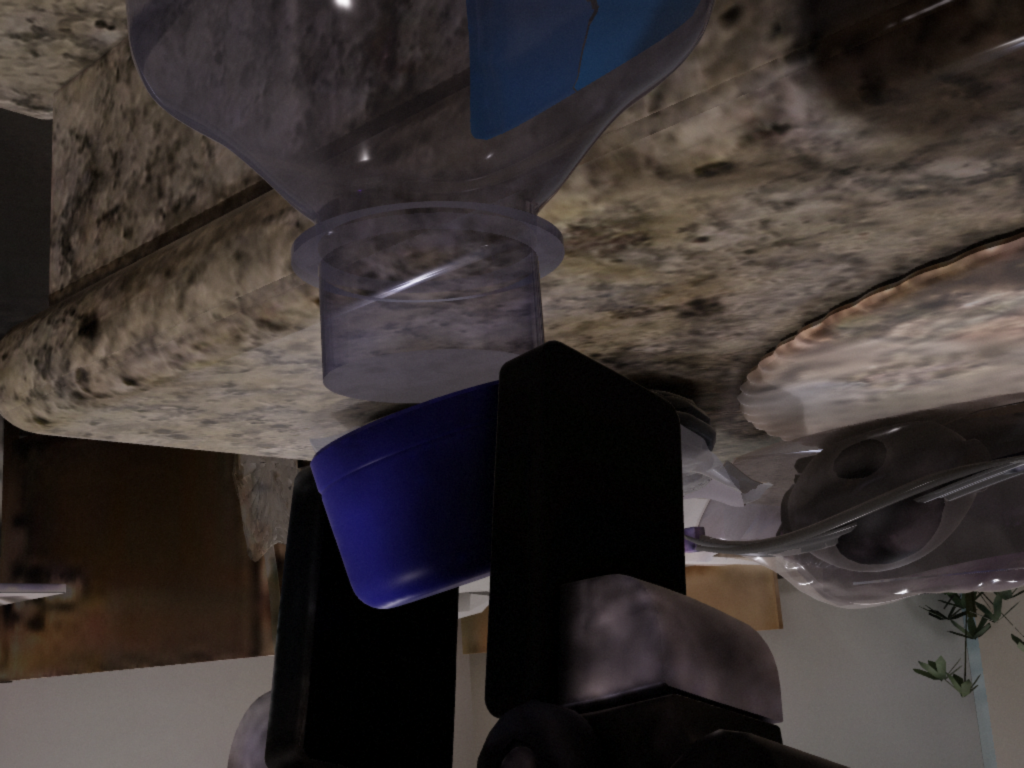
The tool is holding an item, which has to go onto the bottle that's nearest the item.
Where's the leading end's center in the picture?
(439, 419)
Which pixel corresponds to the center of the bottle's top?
(435, 378)
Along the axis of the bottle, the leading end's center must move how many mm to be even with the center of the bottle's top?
4.9 mm
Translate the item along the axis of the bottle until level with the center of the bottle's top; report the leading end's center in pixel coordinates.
(437, 377)
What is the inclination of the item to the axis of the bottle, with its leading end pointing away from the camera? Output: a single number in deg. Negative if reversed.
-3
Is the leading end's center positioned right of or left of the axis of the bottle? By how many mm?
0.2 mm right
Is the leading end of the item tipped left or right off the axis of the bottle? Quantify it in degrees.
15 deg left
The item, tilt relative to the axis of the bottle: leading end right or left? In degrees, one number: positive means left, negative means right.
15
